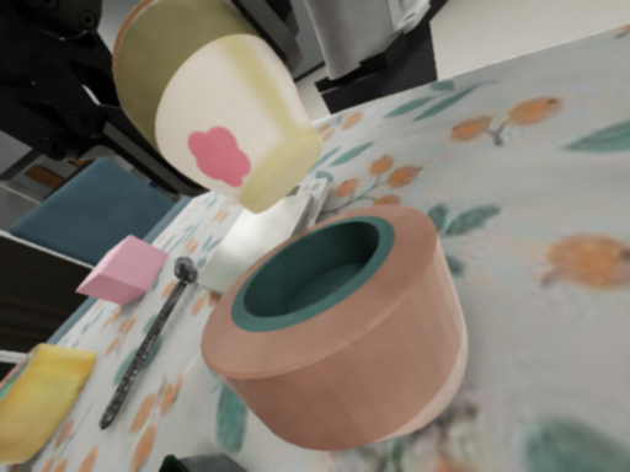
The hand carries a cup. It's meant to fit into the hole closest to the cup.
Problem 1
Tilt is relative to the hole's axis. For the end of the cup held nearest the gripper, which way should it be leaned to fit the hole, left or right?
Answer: right

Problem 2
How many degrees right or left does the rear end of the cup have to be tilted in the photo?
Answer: 15° right.

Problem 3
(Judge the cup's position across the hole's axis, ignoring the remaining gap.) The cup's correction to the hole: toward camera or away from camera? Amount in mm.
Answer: Toward camera, 11.3 mm.

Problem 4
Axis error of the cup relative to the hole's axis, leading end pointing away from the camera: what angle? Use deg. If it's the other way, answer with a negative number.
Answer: -14

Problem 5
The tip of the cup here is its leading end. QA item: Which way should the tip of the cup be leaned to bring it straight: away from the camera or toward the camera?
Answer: The tip should be leaned 14° away from the camera.

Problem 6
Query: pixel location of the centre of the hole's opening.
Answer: [308, 259]

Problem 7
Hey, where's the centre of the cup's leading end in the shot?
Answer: [289, 180]

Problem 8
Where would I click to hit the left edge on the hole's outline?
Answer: [244, 295]

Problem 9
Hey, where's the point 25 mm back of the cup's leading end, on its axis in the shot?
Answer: [245, 135]

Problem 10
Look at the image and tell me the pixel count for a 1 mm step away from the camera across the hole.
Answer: 1.0

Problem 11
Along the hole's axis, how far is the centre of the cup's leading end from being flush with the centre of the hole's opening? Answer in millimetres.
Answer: 29.7 mm

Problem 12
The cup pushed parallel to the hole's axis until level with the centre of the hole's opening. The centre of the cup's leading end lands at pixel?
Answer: [321, 240]
